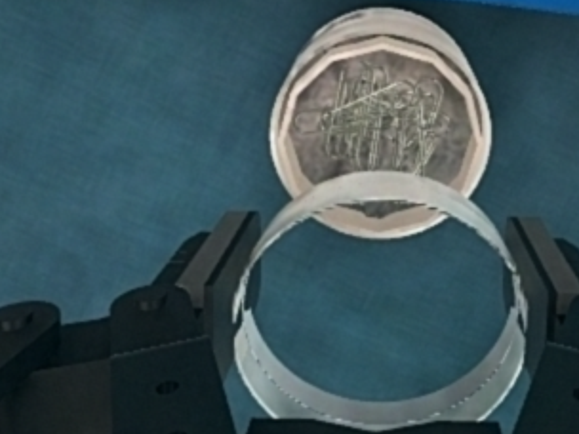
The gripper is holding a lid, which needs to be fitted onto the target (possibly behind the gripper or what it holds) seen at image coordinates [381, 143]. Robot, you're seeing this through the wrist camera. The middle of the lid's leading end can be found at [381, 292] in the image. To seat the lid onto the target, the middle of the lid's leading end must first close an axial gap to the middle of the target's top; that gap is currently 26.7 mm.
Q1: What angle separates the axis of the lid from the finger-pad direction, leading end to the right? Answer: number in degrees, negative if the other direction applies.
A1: -1

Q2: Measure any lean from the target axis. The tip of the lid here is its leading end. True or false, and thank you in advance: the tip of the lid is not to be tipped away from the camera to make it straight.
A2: False

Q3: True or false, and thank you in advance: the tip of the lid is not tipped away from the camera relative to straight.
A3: True

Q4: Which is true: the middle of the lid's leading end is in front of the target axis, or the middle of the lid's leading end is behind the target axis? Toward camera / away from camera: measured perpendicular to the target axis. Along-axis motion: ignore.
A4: behind

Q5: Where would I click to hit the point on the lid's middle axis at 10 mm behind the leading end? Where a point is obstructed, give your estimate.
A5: [380, 322]

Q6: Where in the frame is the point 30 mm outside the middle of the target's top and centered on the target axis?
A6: [380, 197]

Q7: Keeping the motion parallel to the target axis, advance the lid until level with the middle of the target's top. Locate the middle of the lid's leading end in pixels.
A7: [381, 231]

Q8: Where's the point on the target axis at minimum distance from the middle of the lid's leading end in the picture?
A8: [380, 190]
